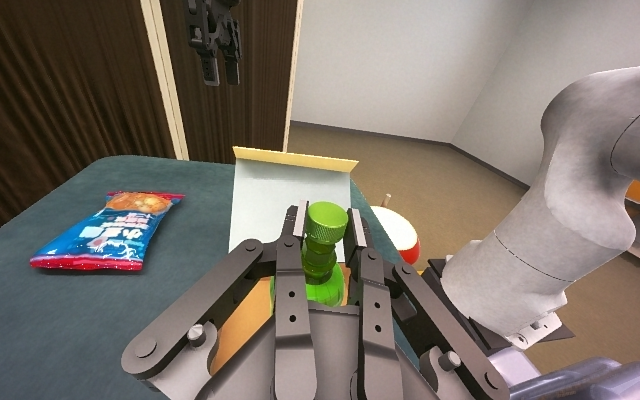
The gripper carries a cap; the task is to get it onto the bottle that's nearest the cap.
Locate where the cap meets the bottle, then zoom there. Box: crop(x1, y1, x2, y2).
crop(280, 170, 380, 270)
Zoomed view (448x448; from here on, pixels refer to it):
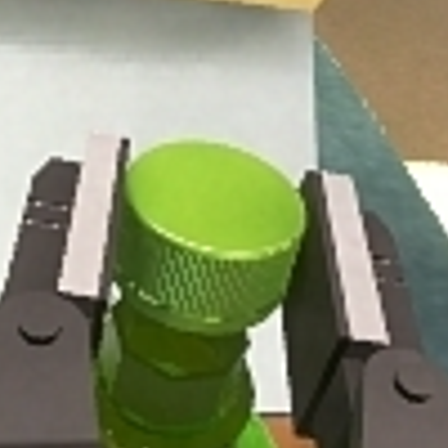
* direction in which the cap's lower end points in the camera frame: [-0.19, 0.81, 0.55]
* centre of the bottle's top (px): (180, 325)
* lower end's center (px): (196, 266)
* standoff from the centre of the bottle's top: 12.6 mm
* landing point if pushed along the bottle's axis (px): (181, 317)
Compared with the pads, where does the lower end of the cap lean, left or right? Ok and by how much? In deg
0 deg
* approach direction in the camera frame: [-0.20, 0.80, 0.57]
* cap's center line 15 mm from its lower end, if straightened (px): (216, 197)
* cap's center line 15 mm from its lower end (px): (215, 196)
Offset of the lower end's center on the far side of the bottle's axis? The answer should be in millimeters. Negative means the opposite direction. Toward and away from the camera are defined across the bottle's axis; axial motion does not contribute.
1.7
